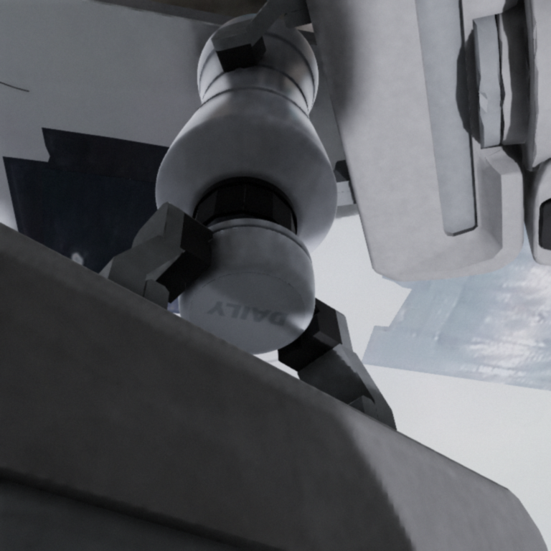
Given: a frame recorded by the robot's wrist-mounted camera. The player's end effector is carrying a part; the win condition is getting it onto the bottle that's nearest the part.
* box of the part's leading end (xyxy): [180, 217, 311, 316]
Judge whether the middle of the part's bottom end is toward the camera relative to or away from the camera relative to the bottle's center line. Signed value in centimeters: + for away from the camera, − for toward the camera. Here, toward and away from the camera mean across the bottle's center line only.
0.01
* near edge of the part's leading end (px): [252, 217]
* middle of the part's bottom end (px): [246, 270]
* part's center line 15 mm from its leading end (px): [247, 305]
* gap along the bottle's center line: 0.71 cm
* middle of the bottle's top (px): [242, 256]
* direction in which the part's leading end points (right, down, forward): [-0.05, -0.67, 0.74]
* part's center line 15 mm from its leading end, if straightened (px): [243, 304]
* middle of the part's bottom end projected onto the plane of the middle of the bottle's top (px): [247, 256]
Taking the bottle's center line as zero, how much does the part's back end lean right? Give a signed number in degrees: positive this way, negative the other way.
3.9
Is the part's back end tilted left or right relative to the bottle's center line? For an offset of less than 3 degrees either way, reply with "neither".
right
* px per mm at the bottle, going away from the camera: 2.5
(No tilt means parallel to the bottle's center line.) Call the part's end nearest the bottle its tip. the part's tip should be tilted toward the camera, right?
no
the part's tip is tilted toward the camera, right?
yes
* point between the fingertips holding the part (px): [247, 272]
